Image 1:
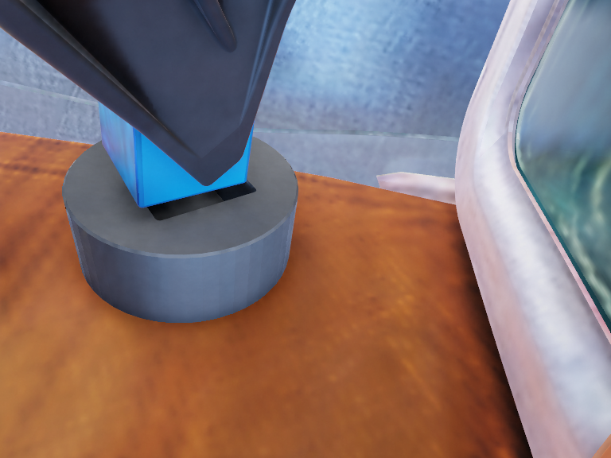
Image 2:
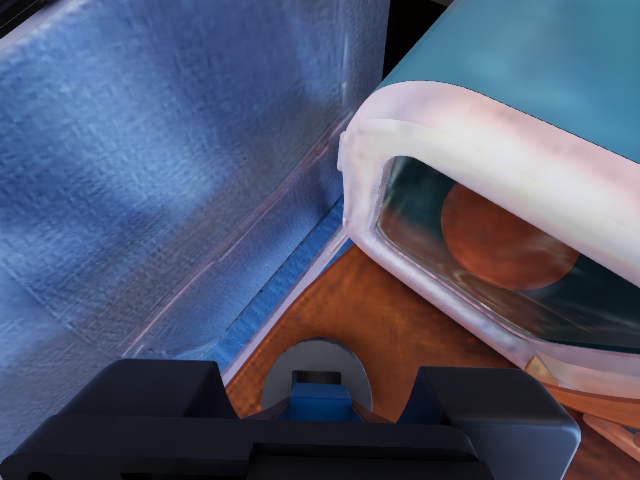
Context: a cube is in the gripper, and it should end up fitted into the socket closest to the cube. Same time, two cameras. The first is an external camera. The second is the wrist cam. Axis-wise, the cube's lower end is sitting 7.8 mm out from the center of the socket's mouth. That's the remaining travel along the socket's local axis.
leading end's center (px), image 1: (174, 163)
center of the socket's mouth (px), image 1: (186, 176)
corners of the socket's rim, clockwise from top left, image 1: (116, 163), (210, 141), (257, 191), (156, 221)
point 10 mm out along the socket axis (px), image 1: (185, 147)
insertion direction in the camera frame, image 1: [-0.13, 0.75, 0.65]
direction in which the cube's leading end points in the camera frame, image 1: [-0.19, 0.71, 0.68]
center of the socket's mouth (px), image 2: (315, 399)
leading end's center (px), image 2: (319, 413)
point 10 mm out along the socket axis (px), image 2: (313, 404)
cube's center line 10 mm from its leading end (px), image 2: (319, 419)
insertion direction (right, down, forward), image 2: [0.09, 0.27, 0.96]
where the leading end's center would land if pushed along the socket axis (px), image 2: (320, 408)
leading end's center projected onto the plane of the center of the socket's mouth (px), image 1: (175, 186)
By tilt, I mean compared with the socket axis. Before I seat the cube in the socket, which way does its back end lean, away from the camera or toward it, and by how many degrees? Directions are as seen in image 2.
Toward the camera, by 2 degrees.
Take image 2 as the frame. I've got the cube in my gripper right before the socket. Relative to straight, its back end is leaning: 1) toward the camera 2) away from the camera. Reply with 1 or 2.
1
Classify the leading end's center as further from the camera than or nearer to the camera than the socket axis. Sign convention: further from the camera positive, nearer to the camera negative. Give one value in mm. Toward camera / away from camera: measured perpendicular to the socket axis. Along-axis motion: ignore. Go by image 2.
4
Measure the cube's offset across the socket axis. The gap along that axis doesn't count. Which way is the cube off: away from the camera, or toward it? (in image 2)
away
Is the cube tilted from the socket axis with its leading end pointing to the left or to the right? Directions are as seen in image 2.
left
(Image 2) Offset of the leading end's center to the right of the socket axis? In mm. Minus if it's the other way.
4
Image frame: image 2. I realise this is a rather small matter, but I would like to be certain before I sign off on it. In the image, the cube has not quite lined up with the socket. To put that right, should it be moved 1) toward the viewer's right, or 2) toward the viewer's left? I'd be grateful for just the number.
2
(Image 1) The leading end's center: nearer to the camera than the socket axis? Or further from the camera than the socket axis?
nearer
